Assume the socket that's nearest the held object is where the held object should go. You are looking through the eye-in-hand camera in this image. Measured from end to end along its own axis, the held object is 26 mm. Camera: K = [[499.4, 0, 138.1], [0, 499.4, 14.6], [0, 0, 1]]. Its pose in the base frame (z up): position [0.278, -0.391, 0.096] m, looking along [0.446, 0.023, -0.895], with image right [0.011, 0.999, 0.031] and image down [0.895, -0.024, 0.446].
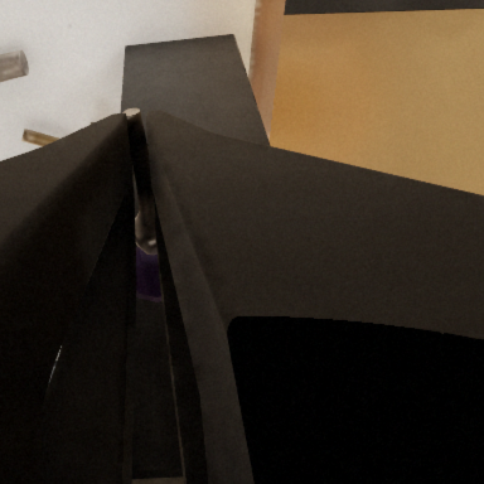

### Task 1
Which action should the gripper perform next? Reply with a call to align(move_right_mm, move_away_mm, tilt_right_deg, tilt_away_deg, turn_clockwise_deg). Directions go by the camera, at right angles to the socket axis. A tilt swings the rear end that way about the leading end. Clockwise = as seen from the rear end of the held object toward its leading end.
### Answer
align(-0.1, -2.0, 0, -15, 0)
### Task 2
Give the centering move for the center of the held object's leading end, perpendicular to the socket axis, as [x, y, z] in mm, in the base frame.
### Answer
[0.0, 0.1, 2.0]
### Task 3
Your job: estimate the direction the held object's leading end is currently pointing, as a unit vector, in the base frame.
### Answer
[0.96, 0.15, 0.25]
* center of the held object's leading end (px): (153, 247)
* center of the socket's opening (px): (157, 269)
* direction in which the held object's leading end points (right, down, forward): [0.17, 0.96, 0.20]
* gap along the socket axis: 3 mm
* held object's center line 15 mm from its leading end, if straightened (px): (142, 187)
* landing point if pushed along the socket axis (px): (155, 259)
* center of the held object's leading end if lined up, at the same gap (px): (155, 257)
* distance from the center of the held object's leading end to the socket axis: 2 mm
